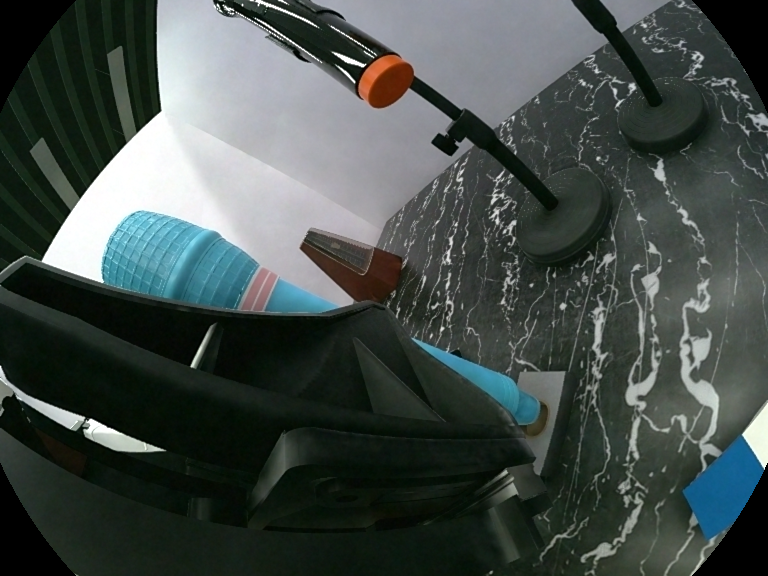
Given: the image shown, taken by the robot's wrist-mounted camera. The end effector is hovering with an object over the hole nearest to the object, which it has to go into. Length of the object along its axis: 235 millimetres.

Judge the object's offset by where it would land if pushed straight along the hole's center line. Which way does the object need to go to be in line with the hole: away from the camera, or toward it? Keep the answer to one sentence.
It needs to go away from the camera.

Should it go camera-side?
No.

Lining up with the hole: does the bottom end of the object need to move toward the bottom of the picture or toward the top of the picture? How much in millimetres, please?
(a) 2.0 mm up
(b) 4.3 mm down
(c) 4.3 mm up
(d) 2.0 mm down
b

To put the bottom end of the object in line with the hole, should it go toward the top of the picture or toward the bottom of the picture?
down

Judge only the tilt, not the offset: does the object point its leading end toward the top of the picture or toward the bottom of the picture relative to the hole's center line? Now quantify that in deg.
3° up

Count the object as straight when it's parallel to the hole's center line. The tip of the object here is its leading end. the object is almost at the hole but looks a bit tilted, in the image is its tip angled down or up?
its tip is angled up.

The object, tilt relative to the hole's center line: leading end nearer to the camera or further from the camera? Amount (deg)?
1° nearer
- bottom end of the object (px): (531, 411)
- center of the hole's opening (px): (531, 418)
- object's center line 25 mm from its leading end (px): (509, 405)
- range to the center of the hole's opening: 21.6 cm
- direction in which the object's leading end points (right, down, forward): [0.85, 0.41, 0.32]
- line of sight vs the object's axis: 35°
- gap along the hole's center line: 11.7 mm
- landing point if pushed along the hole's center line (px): (540, 414)
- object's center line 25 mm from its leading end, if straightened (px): (510, 403)
